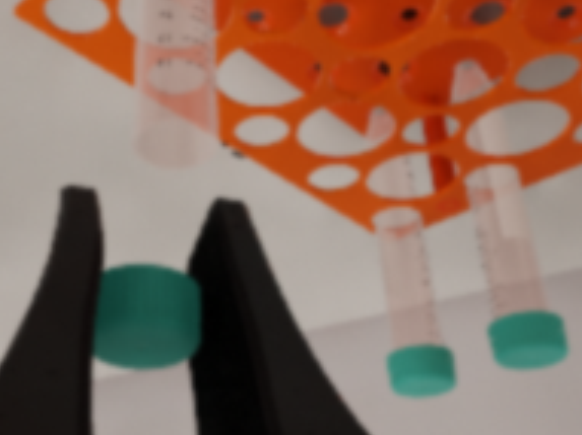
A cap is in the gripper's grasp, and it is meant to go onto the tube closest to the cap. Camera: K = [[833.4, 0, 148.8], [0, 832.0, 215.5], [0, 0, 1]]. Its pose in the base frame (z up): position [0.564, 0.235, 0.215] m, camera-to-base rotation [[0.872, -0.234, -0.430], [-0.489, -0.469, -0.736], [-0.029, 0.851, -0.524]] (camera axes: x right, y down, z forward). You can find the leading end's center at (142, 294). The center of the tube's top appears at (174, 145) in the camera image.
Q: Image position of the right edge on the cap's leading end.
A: (201, 294)
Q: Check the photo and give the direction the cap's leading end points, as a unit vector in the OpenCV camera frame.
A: [0.00, -0.82, 0.57]
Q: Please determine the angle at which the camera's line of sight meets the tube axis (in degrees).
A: 53.5°
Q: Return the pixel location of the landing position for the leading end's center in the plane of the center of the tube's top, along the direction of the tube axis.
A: (147, 160)
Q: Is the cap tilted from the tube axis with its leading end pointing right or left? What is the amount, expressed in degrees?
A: left, 1.4°
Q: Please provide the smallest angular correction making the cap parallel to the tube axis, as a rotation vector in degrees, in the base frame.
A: [2, -3, 0]
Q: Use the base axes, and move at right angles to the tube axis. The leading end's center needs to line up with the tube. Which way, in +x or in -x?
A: +x
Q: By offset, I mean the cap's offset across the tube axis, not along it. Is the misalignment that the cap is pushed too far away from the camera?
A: Yes
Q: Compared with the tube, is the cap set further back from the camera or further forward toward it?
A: Further back
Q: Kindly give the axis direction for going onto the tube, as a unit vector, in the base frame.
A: [0.00, 0.00, -1.00]
